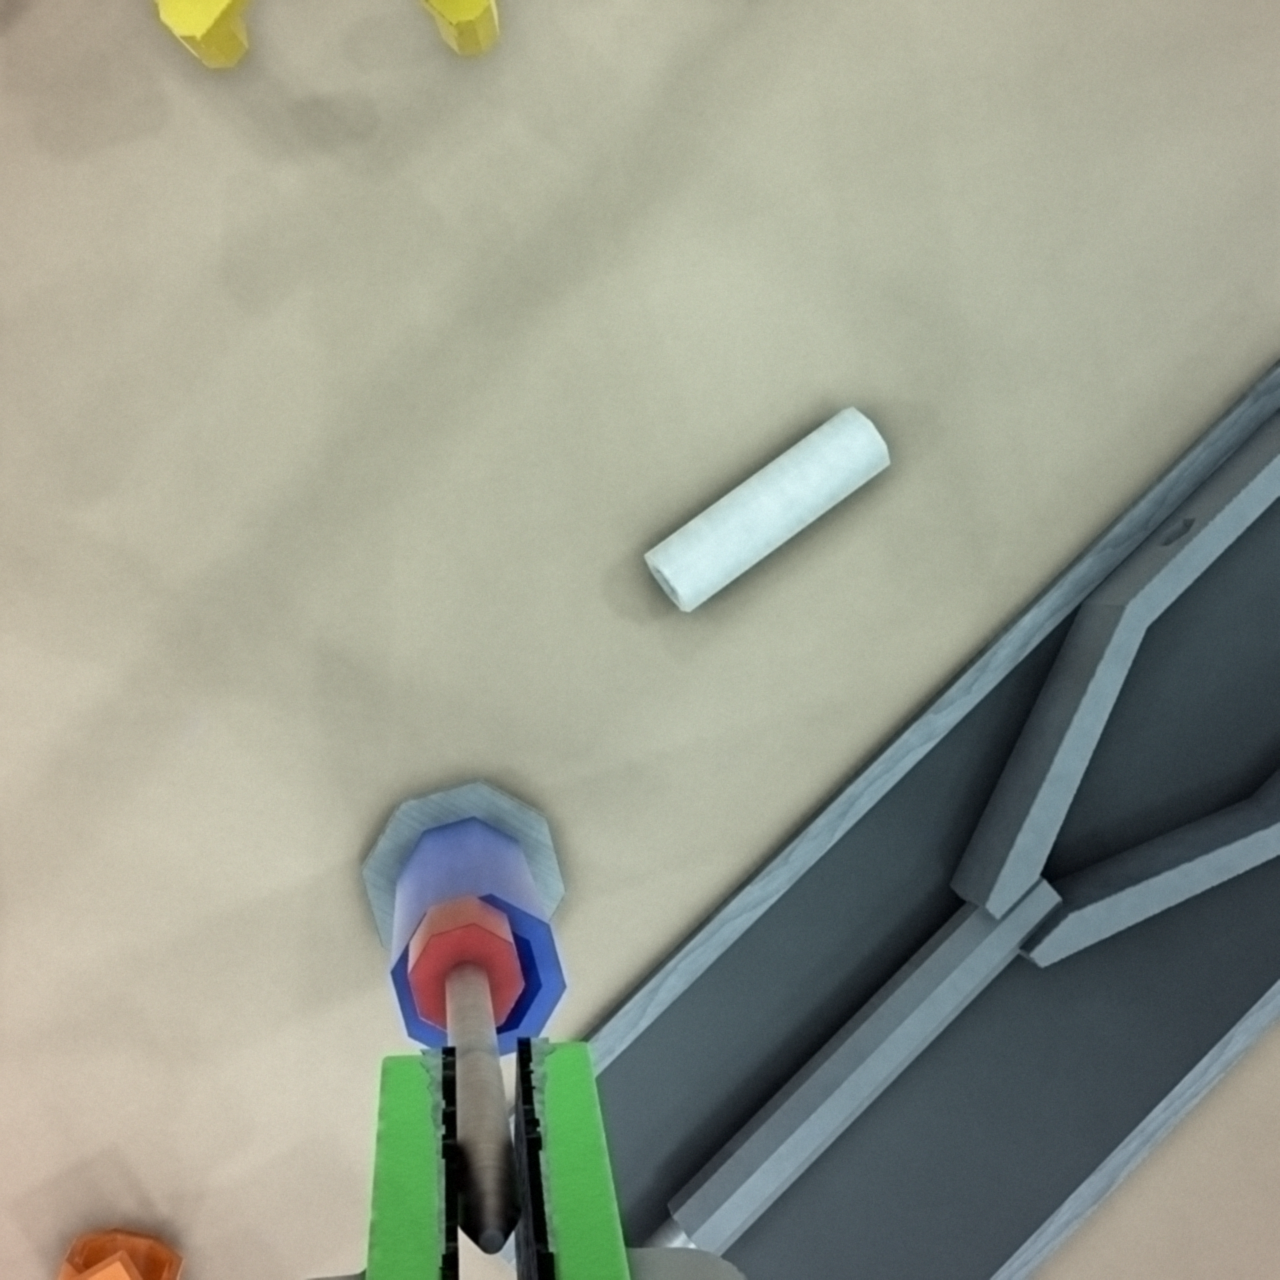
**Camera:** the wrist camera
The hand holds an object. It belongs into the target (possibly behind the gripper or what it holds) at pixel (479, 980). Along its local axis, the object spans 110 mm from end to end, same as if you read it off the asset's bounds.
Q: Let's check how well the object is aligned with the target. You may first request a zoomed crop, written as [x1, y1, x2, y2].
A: [300, 800, 590, 1090]
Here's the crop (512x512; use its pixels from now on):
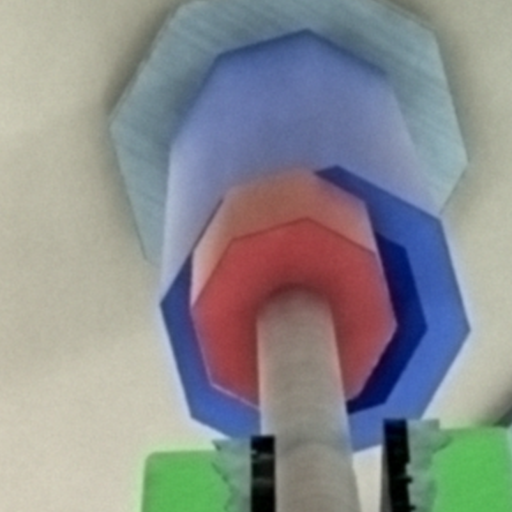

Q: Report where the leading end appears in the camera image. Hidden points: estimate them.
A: (288, 259)

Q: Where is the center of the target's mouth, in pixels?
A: (316, 319)

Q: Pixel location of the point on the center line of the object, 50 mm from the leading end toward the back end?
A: (304, 422)

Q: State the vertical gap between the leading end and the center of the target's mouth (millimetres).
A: 0.3 mm

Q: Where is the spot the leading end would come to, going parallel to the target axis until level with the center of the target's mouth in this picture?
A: (288, 259)

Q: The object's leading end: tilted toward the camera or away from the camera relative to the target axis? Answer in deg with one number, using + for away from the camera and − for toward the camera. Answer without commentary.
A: 1

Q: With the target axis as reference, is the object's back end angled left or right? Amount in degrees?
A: 0°

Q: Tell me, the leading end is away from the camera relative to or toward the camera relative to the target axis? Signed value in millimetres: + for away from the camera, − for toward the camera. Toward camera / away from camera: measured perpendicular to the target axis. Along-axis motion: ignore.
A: -6.7

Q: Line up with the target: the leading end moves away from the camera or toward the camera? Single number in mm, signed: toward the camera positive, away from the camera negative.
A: -6.7

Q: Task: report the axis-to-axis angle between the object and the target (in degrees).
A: 1°
